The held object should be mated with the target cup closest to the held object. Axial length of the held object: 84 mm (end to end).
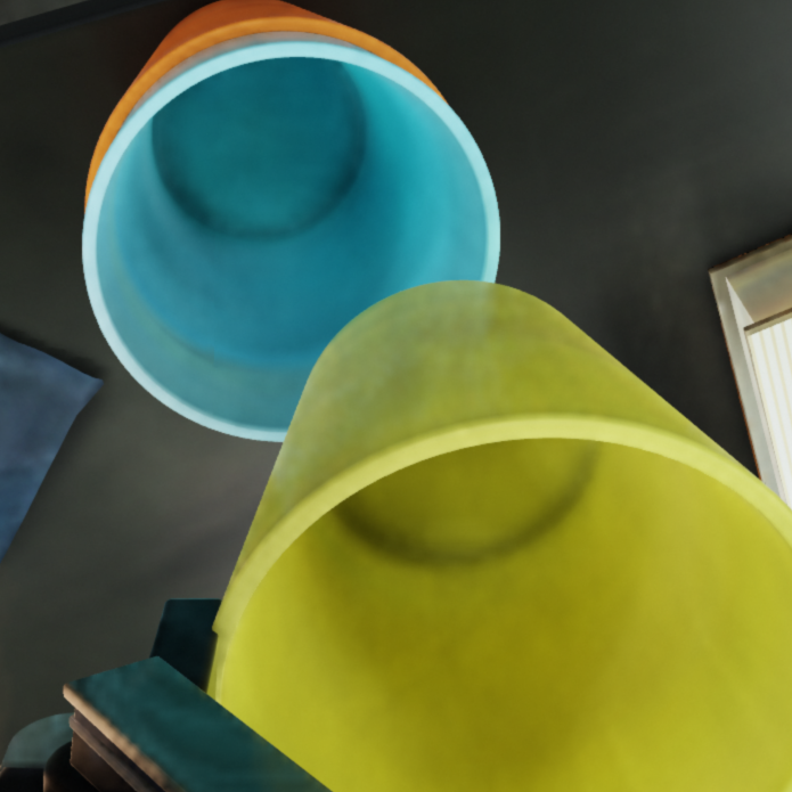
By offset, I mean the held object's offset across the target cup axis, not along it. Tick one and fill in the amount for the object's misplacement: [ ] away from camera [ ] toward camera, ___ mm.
Away from camera, 27.7 mm
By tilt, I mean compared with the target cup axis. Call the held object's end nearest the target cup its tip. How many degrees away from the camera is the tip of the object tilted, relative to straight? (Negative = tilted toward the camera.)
6°
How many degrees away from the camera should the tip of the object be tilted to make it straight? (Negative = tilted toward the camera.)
-6°
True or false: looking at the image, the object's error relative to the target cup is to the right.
True
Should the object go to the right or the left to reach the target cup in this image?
The left
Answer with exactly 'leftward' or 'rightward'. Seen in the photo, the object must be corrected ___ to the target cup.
leftward
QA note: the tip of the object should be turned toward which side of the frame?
Left
